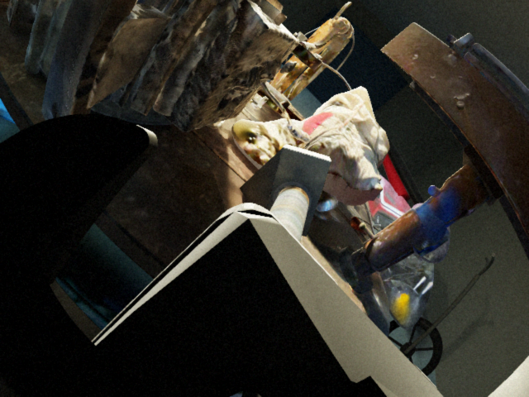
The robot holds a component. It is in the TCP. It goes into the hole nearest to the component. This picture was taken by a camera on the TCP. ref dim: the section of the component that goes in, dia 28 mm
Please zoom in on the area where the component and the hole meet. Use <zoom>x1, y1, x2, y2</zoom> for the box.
<zoom>230, 140, 330, 240</zoom>
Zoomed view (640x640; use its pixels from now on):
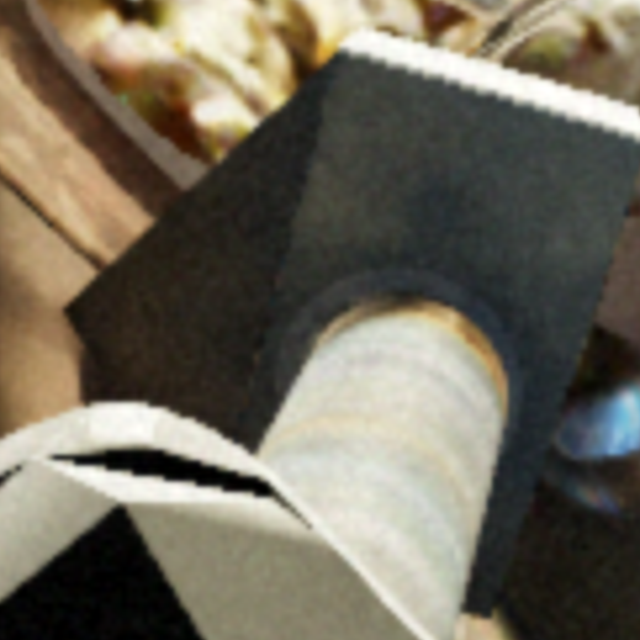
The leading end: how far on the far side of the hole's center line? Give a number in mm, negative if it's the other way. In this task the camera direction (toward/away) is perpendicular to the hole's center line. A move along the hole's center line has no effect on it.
-1.7
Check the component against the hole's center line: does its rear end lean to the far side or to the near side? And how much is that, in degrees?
far side, 3.2°
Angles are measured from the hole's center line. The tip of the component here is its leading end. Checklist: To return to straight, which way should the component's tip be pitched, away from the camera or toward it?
The tip should be pitched 3.2° away from the camera.
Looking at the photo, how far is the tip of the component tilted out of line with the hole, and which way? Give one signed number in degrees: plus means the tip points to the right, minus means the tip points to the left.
1.9°
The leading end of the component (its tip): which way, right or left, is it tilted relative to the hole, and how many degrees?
Right, 1.9°
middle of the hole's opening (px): (397, 388)
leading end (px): (406, 392)
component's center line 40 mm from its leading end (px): (360, 512)
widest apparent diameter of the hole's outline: 203 px
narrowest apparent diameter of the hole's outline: 192 px
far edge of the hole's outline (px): (371, 480)
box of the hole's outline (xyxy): [297, 291, 498, 483]
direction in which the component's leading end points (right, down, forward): [0.24, -0.33, 0.91]
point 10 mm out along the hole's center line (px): (391, 411)
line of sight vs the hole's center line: 18.2°
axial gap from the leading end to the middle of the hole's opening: 5.9 mm
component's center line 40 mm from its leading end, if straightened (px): (376, 498)
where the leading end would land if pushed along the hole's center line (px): (409, 380)
